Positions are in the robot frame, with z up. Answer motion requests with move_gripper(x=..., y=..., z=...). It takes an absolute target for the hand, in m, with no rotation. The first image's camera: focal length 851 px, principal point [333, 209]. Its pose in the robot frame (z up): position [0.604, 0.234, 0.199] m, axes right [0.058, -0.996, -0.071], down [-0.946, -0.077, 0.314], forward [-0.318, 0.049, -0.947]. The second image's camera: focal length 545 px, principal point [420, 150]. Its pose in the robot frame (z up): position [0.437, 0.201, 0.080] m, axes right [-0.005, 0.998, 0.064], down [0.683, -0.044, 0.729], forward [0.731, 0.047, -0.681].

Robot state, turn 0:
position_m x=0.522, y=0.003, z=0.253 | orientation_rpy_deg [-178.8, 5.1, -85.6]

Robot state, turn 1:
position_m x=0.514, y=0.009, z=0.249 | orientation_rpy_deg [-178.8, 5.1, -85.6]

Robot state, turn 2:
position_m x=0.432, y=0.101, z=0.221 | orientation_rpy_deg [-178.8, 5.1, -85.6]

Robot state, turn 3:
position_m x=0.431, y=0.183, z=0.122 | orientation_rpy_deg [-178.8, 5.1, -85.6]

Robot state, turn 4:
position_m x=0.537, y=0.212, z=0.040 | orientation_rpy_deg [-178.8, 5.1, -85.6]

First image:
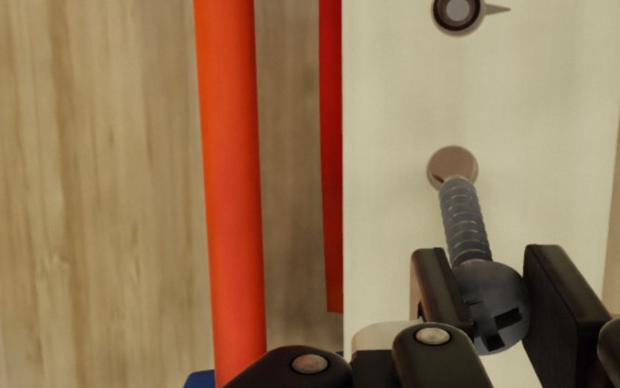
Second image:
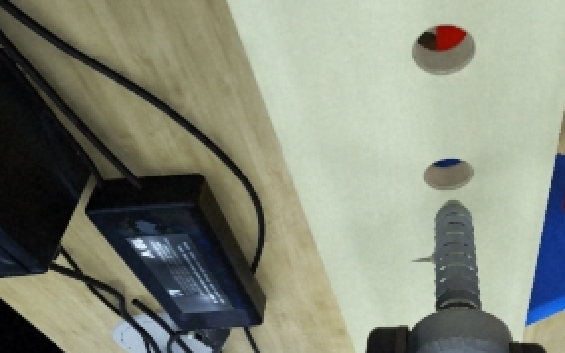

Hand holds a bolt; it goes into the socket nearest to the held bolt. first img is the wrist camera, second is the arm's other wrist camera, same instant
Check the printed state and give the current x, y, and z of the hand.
x=0.537, y=0.212, z=0.040
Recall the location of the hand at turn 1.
x=0.514, y=0.009, z=0.249
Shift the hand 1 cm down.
move_gripper(x=0.537, y=0.212, z=0.030)
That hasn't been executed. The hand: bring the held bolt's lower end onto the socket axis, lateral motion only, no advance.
move_gripper(x=0.537, y=0.212, z=0.040)
